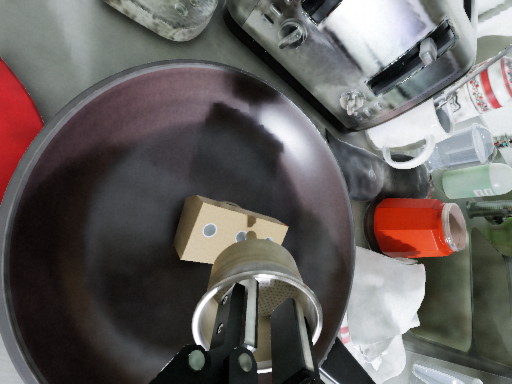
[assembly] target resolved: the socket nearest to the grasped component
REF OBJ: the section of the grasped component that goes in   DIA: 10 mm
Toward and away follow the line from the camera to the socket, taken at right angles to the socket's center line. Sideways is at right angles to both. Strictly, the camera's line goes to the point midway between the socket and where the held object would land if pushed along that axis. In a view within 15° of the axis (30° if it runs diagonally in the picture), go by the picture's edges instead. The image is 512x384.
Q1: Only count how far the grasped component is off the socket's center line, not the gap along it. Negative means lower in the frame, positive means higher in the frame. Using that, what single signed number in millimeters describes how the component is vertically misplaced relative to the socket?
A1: +6.9 mm

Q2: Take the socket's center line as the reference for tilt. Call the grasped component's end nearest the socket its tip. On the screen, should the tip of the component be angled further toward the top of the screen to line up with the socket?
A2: No

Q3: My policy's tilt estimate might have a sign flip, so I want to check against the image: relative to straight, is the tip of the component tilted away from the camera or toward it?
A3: The tip is tilted away from the camera.

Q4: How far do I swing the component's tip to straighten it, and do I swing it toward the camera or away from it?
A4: 17°, toward the camera

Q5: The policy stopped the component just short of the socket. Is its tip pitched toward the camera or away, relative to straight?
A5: Its tip is pitched away from the camera.
